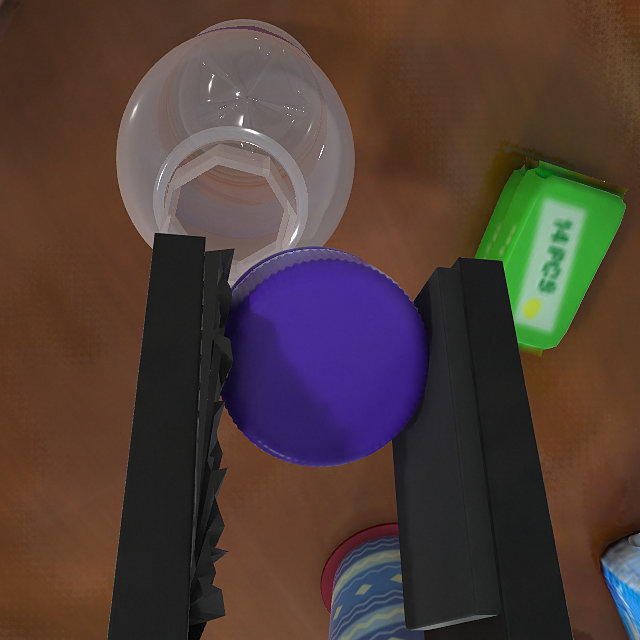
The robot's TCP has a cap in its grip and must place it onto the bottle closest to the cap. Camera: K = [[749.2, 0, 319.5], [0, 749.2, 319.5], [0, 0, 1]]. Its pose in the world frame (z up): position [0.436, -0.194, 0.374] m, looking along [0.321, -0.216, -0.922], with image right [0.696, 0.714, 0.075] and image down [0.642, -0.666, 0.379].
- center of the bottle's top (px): (227, 225)
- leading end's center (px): (308, 340)
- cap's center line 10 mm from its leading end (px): (320, 356)
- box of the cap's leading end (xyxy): [213, 245, 399, 429]
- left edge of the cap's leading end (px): (212, 345)
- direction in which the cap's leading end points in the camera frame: [-0.18, -0.21, 0.96]
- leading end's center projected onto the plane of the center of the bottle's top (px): (300, 287)
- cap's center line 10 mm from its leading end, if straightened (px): (312, 368)
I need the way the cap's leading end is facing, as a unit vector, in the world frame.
[0.04, -0.19, -0.98]
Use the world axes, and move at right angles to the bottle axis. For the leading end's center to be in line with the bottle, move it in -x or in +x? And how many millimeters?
-x, 17.7 mm
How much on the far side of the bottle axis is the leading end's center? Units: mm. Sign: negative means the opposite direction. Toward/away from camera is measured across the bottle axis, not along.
12.0
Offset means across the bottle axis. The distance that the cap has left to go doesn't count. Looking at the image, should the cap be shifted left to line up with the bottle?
Yes
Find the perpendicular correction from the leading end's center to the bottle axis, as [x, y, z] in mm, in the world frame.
[-17.7, -0.9, 0.0]
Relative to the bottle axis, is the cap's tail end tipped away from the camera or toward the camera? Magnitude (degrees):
toward, 10°
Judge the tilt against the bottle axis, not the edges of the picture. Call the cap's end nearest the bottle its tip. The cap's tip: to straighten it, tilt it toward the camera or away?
Toward, by 10°.
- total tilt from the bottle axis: 11°
